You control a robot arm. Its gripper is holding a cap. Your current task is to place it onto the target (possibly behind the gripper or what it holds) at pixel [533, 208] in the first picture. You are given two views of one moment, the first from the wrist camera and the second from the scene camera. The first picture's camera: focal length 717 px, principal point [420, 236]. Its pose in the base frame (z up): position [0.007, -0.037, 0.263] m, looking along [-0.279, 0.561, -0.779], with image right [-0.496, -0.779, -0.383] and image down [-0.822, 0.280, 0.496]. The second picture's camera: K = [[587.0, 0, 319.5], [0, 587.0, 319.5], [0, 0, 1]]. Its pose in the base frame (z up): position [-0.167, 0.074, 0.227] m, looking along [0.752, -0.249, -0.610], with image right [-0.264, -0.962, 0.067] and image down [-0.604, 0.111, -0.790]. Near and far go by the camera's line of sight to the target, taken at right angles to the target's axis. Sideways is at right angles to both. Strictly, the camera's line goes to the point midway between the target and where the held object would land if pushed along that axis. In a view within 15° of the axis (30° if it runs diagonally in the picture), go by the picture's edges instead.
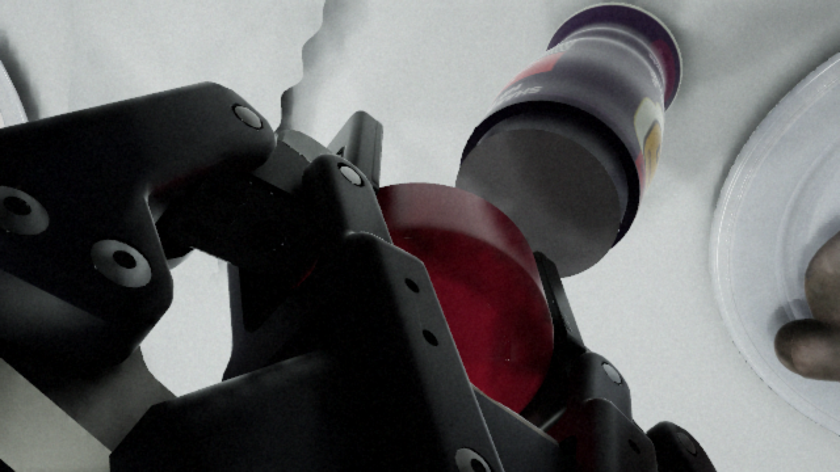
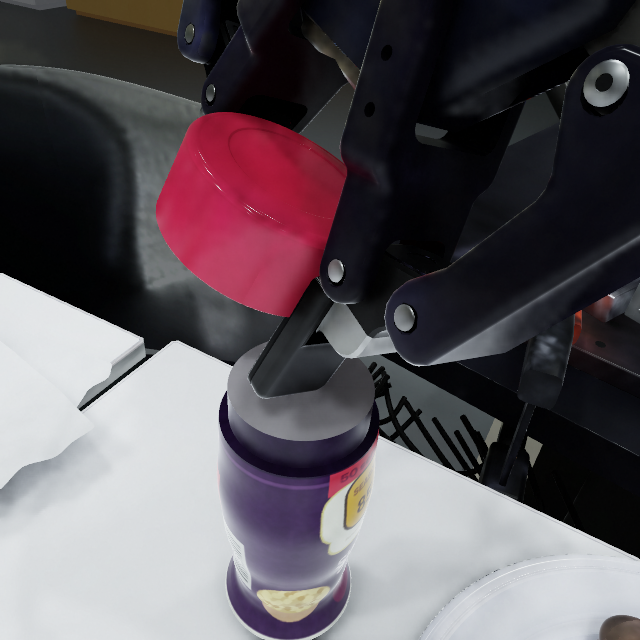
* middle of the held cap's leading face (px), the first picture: [416, 294]
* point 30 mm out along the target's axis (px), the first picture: [497, 272]
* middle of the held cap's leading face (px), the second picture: [257, 243]
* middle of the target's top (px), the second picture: [301, 383]
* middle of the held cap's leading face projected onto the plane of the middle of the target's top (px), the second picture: [257, 373]
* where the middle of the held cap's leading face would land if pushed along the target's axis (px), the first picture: [482, 199]
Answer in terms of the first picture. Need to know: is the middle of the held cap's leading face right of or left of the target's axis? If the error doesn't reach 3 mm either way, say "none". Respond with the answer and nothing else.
left
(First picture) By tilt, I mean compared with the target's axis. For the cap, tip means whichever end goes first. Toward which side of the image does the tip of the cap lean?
Left
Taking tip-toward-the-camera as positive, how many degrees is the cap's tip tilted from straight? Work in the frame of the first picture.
-15 degrees
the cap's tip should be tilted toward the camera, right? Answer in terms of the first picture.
yes
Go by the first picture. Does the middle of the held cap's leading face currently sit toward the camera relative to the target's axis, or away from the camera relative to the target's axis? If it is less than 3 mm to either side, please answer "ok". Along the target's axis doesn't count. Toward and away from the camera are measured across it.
away
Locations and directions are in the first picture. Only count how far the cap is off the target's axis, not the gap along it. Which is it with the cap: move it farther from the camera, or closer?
Move it closer to the camera, 5.8 mm.
